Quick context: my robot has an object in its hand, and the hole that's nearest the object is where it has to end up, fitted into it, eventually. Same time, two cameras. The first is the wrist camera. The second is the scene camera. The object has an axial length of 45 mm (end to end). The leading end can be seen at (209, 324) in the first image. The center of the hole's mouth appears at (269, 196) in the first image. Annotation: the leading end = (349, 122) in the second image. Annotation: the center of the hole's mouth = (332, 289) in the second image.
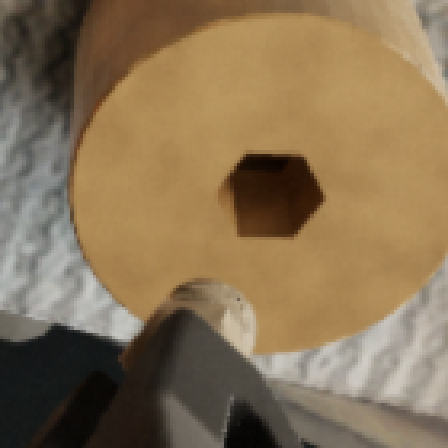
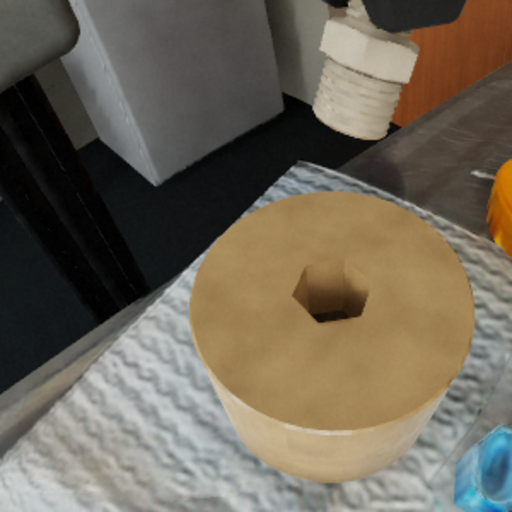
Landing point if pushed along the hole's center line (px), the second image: (349, 251)
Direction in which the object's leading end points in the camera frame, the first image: [0.22, -0.20, 0.95]
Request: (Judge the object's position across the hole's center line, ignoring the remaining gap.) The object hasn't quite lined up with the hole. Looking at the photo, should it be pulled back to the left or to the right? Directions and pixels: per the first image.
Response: It should be pulled back to the right.
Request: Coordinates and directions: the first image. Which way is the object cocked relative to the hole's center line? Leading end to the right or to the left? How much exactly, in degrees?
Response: Right, 13°
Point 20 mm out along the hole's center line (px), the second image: (332, 222)
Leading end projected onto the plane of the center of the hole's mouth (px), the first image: (197, 190)
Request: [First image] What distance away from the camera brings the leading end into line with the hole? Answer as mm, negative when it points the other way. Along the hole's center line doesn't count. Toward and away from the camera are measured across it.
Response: 2.6
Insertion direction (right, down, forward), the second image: [0.30, 0.52, 0.80]
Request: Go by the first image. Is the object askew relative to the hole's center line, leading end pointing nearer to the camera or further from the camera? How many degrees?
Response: Further, 18°
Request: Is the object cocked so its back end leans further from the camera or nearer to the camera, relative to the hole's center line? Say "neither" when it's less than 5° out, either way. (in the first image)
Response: Nearer
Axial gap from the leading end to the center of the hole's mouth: 33.9 mm
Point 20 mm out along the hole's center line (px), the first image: (282, 270)
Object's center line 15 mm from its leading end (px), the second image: (373, 42)
